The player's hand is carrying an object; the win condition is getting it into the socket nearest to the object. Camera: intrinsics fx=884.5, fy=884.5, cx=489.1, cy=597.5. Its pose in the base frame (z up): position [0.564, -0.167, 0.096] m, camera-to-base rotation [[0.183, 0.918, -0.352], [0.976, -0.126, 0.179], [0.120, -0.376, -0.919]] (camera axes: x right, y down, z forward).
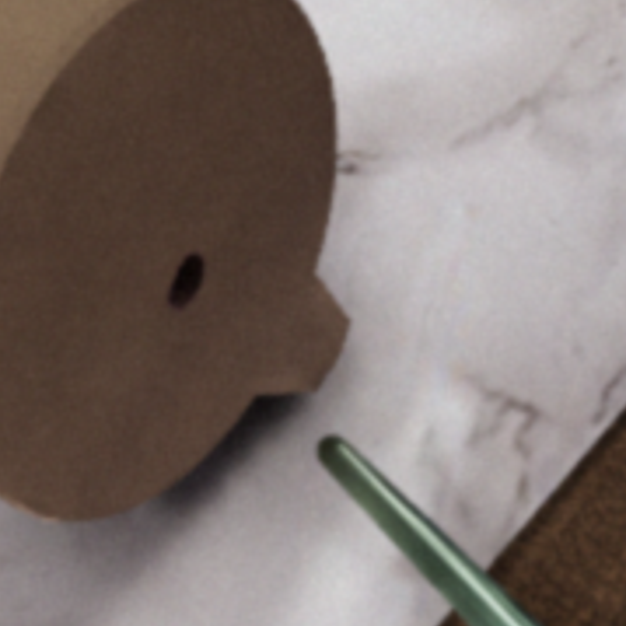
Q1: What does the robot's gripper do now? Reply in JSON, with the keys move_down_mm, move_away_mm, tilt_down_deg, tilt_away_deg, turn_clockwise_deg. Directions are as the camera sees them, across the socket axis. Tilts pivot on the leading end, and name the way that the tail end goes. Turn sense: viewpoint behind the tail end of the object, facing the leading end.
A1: {"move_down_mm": -6.2, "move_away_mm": -3.8, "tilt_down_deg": -15, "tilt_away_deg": 5, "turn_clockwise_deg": 0}

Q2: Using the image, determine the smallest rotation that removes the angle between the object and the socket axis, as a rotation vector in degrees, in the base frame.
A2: [2, -2, 15]

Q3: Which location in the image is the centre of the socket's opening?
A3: [187, 282]

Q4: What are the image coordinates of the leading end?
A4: [321, 440]

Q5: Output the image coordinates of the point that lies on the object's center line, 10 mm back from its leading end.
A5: [401, 519]

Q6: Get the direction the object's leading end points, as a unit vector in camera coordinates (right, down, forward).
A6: [-0.70, -0.70, 0.13]

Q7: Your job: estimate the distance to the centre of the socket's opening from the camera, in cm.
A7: 8.2 cm

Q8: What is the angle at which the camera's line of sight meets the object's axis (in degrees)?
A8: 68

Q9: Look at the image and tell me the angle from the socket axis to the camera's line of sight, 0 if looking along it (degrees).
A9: 60

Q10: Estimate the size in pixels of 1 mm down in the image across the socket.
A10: 12.1

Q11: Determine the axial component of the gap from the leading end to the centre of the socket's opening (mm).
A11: 15.2

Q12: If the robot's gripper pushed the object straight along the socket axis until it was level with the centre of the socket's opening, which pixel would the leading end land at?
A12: [176, 359]

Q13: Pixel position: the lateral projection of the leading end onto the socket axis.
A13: [342, 367]
